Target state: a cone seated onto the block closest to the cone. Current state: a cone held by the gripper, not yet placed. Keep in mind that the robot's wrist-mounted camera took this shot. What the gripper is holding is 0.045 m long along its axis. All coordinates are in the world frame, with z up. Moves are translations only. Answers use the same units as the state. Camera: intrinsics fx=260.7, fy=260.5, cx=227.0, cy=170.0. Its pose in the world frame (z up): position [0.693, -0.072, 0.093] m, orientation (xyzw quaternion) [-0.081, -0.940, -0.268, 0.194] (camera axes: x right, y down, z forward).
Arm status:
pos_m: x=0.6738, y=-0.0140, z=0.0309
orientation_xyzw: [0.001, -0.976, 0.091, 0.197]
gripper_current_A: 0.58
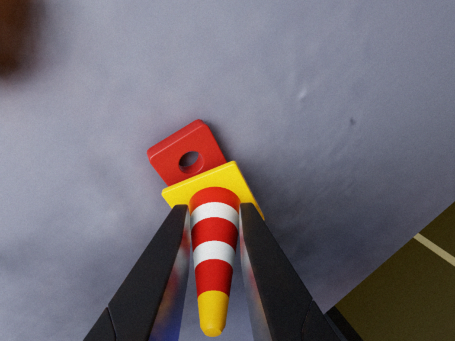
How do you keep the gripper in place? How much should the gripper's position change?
x=0.0000, y=0.0000, z=0.0000
